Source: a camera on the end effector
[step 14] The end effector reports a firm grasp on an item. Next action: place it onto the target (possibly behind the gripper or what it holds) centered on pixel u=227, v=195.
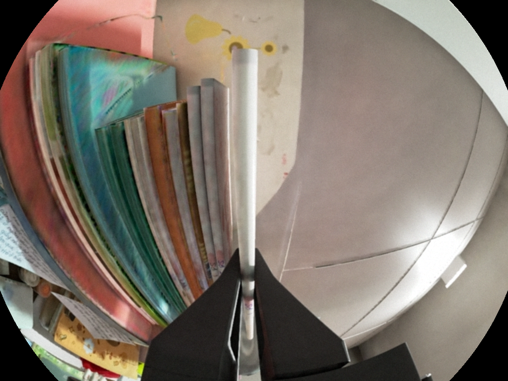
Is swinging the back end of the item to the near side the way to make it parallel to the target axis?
no
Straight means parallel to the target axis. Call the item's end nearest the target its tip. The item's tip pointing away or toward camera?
away
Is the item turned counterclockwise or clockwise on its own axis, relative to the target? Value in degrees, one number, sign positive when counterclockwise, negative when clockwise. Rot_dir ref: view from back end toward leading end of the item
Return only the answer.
2.8
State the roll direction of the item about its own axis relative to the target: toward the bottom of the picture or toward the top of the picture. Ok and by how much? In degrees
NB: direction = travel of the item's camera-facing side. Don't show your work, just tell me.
down, 2.8°
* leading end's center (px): (244, 209)
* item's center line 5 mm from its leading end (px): (250, 209)
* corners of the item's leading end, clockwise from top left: (230, 49), (244, 77), (246, 232), (246, 339)
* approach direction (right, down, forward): [-1.00, 0.01, -0.09]
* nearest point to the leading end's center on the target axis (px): (242, 194)
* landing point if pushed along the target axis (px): (225, 209)
